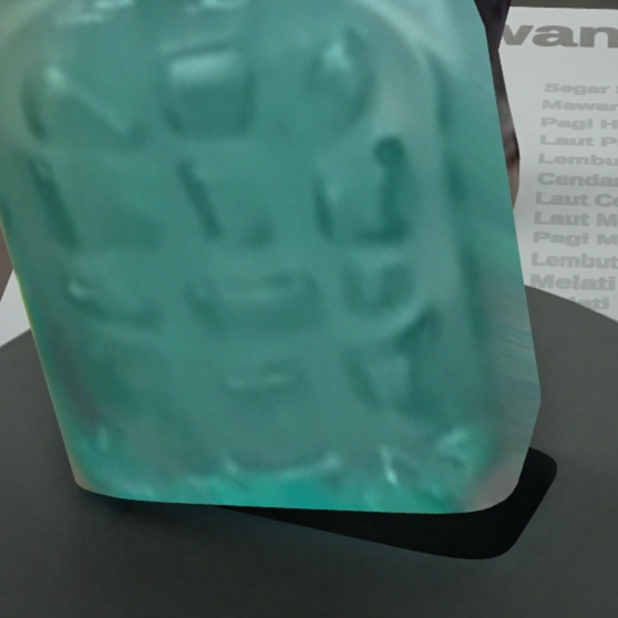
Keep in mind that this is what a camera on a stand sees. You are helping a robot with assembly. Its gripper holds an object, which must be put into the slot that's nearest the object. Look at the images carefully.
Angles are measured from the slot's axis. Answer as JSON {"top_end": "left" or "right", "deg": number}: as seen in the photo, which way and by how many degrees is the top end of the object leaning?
{"top_end": "left", "deg": 8}

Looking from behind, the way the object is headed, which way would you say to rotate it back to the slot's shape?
Clockwise.

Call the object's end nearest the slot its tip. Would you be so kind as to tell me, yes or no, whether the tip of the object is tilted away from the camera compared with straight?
Yes

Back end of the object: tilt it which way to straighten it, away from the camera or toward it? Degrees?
Away from the camera, 6°

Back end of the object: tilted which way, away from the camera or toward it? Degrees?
Toward the camera, 6°

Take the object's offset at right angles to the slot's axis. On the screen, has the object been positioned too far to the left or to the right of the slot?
It has been positioned too far to the left.

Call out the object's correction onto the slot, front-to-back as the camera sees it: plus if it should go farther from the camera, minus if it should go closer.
+2.4 mm
